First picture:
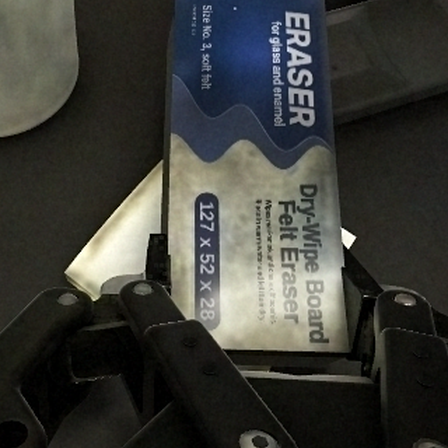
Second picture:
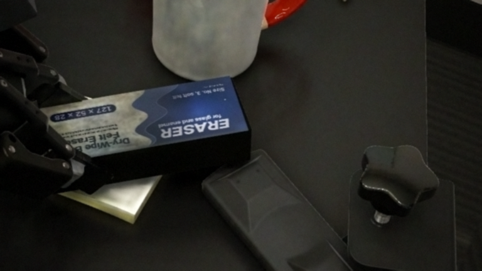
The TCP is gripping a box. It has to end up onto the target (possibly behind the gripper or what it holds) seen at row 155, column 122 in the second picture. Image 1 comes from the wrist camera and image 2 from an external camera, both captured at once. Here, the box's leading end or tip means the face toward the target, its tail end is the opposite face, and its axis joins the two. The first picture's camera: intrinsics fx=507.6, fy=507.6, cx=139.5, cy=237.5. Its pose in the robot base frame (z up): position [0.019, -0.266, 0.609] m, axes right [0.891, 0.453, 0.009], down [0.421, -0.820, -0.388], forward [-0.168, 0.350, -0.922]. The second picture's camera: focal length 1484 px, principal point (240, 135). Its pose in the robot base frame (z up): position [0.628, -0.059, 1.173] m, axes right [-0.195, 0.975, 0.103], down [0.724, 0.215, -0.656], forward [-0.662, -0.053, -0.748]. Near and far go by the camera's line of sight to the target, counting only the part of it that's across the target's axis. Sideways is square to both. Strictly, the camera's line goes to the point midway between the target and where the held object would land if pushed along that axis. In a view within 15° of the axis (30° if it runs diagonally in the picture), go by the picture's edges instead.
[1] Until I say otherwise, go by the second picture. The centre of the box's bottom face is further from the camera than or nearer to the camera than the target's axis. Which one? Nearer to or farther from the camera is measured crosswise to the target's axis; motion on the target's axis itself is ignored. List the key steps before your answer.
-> The second picture: leading end at (144, 147), target at (122, 155)
The first picture: leading end at (235, 186), target at (227, 229)
Let g be the gap along the axis, d the offset away from the second picture's camera, and s the offset to the right in the second picture
s ≈ 13.9 mm
In the second picture it looks 6.1 mm out along the axis: 0.65 g + 0.76 d - 0.01 s = 6.1
In the first picture it looks -3.0 mm across the axis (right is positive): -0.99 d - 0.14 s = -3.0
Solving: g = 8.4 mm, d = 1.1 mm
Answer: further
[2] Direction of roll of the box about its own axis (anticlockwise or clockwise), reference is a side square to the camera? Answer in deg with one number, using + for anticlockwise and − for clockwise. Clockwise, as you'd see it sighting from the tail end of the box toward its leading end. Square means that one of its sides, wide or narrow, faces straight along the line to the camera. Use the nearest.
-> 7
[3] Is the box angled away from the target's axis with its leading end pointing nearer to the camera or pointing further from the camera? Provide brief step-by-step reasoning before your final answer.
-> Leading end at (144, 147)
20 mm back along its center line: (142, 126)
If it were straight, that would be at (146, 127)
The difference has a component of 1.2 px further from the camera
At about 1.18 px/mm, that's 1.2 / 1.18 = 1.0 mm
Its tail end leans asin(1.0 / 20) = 3° that way, so its leading end points nearer to the camera
Answer: nearer
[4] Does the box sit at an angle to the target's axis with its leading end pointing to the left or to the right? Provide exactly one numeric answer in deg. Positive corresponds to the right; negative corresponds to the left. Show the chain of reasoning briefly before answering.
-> Leading end at (144, 147)
20 mm back along its center line: (142, 126)
If it were straight, that would be at (146, 127)
The difference has a component of 3.5 px to the left
At about 1.58 px/mm, that's 3.5 / 1.58 = 2.2 mm
Its tail end leans asin(2.2 / 20) = 6° that way, so its leading end points to the right
Answer: 6
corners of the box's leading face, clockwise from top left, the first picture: (167, 40), (302, 39), (321, 369), (155, 362)
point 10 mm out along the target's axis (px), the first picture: (231, 217)
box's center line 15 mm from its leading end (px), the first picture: (240, 168)
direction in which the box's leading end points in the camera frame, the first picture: [0.07, 0.30, 0.95]
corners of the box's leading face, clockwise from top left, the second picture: (39, 135), (232, 103), (250, 160), (51, 195)
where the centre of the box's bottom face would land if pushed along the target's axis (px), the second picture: (143, 155)
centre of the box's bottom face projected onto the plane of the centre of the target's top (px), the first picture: (231, 196)
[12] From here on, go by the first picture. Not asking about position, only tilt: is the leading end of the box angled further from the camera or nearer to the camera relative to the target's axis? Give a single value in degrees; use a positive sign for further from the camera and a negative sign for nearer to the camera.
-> 7
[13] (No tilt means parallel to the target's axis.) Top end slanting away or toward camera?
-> toward
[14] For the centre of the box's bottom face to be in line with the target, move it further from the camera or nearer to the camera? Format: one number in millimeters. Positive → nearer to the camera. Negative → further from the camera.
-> 13.7
